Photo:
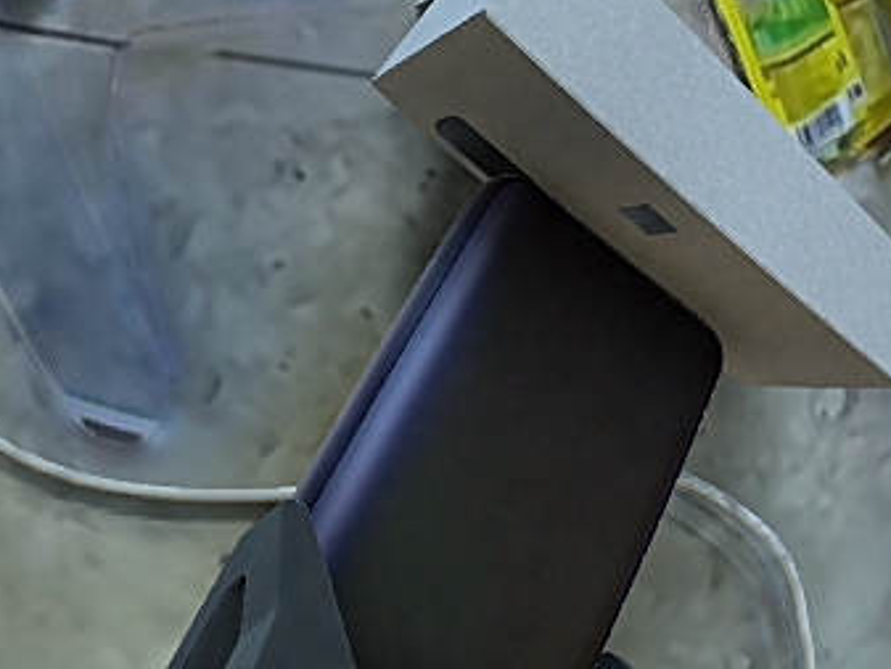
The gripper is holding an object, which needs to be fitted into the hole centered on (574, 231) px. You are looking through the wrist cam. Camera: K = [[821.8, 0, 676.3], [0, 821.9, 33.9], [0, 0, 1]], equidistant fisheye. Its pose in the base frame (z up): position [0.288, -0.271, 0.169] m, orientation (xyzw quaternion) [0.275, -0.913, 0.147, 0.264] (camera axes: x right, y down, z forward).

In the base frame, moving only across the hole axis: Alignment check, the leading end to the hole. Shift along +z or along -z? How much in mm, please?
-z, 3 mm
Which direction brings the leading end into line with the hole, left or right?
left
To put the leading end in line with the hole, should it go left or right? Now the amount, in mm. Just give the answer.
left, 10 mm
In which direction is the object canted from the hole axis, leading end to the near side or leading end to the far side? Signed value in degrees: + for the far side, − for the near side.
1
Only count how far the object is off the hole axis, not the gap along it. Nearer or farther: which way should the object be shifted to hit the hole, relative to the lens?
Nearer
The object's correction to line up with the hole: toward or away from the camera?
Toward
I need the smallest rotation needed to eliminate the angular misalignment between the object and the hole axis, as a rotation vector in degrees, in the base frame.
[-1, 0, 0]
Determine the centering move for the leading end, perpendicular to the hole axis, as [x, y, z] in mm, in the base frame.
[10.3, -0.6, -3.0]
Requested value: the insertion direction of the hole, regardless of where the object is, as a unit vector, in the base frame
[-0.11, -0.97, -0.21]
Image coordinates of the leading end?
(620, 261)
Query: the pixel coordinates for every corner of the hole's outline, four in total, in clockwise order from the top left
(428, 125), (456, 112), (708, 322), (671, 323)
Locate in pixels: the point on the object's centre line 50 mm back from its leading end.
(506, 493)
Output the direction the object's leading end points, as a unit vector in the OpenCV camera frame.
[0.36, -0.69, 0.63]
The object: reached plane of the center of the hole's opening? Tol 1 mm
yes
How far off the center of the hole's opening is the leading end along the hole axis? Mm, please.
0 mm
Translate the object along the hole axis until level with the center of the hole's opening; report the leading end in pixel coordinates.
(620, 260)
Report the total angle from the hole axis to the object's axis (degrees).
1°
